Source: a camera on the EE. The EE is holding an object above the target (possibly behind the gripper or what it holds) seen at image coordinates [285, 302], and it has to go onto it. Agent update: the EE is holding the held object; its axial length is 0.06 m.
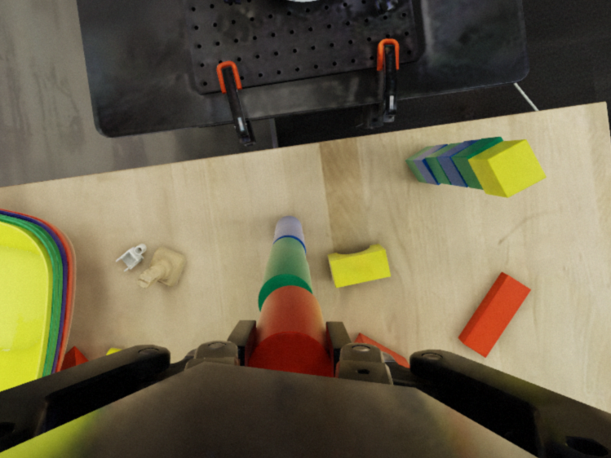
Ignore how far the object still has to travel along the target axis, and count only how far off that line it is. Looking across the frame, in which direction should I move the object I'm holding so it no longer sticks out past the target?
To the left.
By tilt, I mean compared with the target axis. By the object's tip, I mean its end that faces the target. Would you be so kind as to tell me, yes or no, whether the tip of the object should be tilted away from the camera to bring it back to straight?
No
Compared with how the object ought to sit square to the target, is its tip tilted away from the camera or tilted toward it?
Away from the camera
